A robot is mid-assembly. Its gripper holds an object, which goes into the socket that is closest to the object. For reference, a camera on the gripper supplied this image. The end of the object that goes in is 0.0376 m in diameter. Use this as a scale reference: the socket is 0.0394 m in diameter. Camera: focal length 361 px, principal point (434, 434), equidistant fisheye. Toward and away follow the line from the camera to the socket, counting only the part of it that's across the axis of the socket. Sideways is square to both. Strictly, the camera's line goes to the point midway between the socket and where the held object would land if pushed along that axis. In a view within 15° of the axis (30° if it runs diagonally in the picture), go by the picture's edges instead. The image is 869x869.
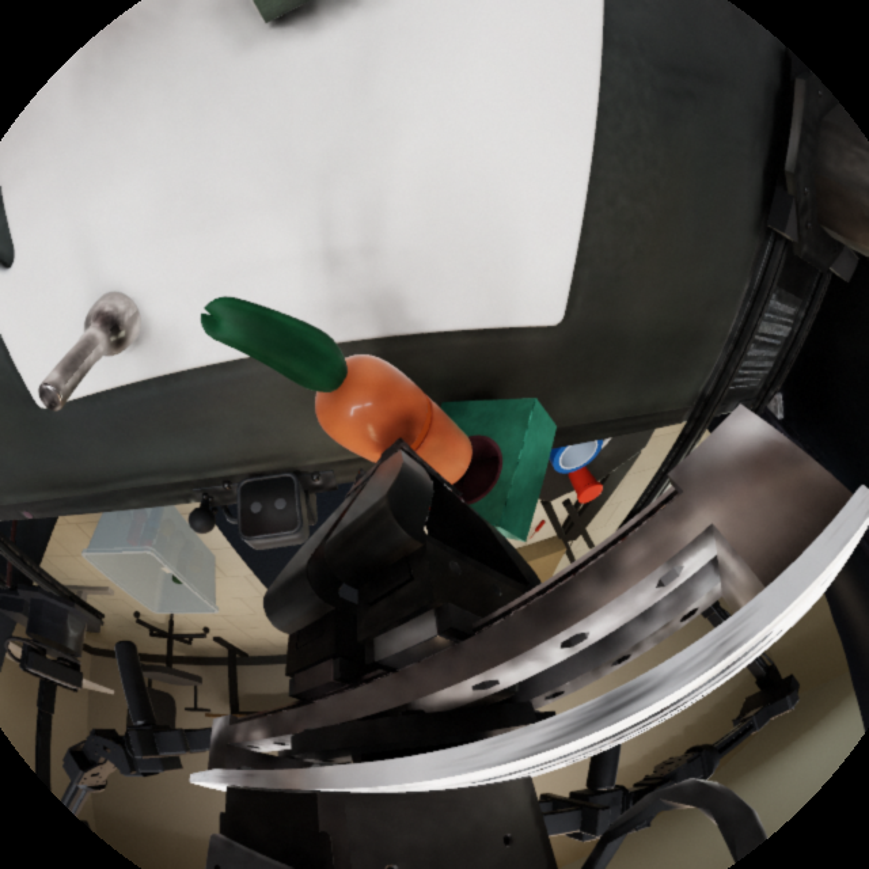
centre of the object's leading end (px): (443, 458)
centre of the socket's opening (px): (467, 469)
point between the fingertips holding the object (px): (397, 448)
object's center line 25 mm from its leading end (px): (414, 438)
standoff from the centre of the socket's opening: 18 mm
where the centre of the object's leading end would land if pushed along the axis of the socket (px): (462, 471)

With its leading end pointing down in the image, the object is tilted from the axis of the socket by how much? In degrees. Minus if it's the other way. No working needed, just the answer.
-1

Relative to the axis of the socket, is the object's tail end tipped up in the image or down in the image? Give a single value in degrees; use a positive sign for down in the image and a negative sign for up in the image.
1

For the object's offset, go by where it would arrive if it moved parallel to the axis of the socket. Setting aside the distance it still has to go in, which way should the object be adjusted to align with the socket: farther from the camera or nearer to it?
Nearer

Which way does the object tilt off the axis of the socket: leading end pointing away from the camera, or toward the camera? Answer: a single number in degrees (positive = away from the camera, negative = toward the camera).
5
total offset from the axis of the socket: 4 mm
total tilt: 5 degrees
